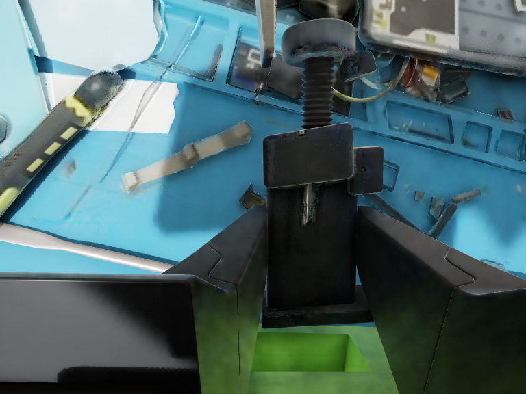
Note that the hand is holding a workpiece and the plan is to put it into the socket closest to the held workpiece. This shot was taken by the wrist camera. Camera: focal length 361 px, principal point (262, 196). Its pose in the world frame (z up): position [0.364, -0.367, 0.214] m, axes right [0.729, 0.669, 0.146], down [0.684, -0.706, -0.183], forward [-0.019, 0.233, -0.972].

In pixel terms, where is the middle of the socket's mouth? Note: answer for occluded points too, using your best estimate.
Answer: (305, 351)

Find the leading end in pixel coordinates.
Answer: (317, 311)

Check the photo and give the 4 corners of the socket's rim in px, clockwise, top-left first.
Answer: (246, 331), (348, 334), (373, 373), (251, 371)

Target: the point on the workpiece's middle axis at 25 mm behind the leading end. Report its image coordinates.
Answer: (315, 231)

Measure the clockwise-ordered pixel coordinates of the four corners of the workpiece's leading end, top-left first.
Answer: (262, 299), (363, 295), (383, 325), (261, 329)

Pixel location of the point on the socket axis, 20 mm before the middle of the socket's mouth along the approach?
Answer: (313, 288)

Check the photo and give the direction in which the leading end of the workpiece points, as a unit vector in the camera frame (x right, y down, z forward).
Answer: [0.05, 0.99, 0.14]

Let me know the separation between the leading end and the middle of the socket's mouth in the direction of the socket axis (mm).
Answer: 11.7

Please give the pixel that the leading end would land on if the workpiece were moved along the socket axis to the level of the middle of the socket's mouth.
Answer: (312, 346)

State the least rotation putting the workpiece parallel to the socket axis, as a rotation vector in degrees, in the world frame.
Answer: [0, 3, -7]

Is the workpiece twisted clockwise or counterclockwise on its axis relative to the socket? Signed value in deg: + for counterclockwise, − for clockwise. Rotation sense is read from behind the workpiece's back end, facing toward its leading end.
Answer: -7

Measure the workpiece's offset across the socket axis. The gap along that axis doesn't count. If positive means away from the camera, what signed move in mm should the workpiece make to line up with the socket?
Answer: -3.3 mm

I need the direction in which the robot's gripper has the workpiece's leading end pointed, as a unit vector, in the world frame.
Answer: [0.71, -0.64, -0.31]

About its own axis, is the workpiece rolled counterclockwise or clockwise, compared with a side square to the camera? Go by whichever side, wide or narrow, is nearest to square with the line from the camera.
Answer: Counterclockwise

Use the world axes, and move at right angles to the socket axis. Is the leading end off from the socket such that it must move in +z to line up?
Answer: Yes

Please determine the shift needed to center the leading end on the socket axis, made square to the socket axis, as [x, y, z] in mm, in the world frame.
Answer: [-1.7, -2.5, 2.4]
